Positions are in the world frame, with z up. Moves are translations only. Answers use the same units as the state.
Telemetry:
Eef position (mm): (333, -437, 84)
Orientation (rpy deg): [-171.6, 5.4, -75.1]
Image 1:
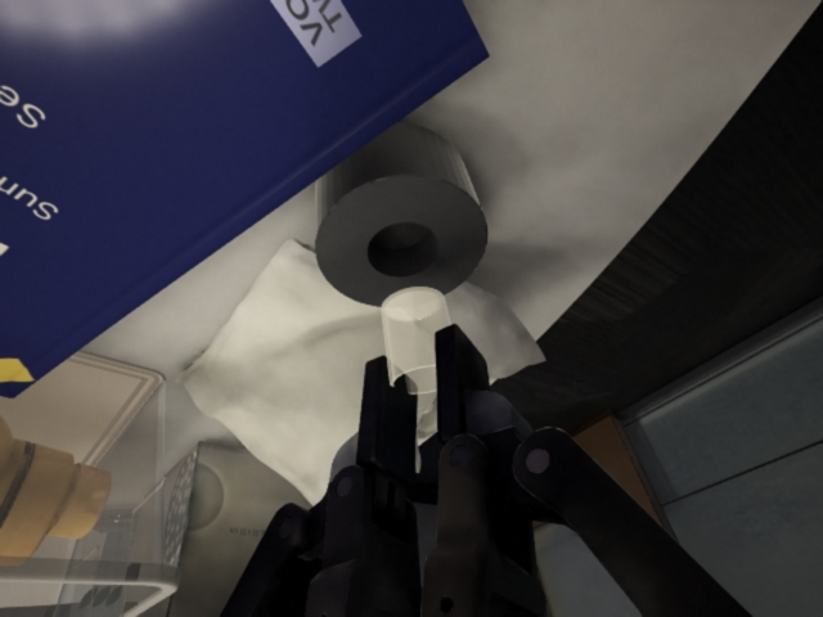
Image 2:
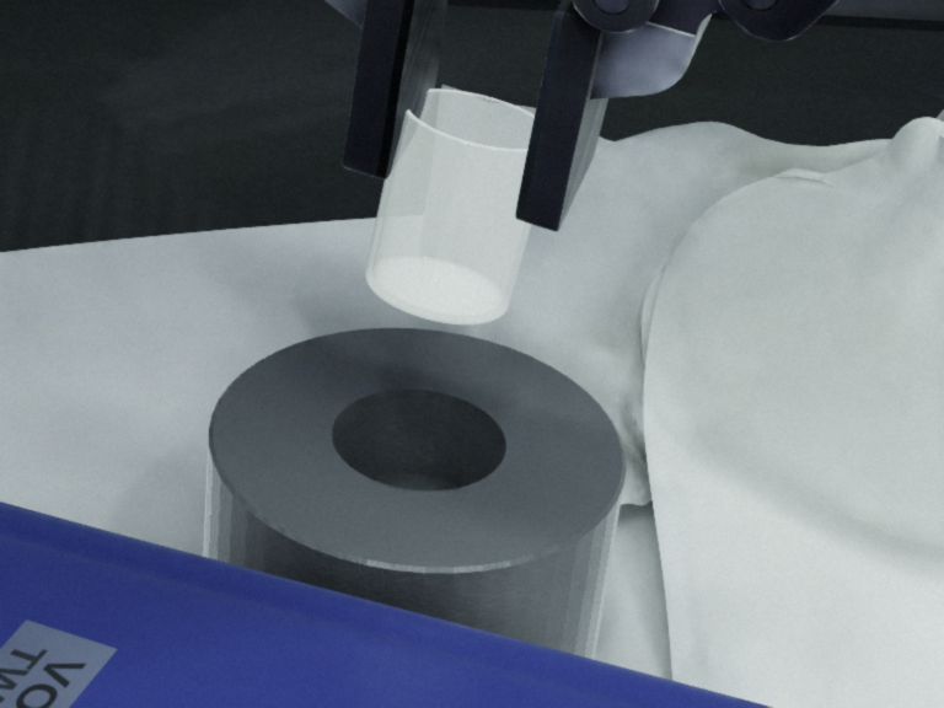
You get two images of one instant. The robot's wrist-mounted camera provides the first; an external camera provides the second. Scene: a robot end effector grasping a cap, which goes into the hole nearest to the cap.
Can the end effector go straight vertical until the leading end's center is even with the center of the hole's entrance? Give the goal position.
(333, -437, 57)
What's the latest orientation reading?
[-171.6, 5.4, -75.1]
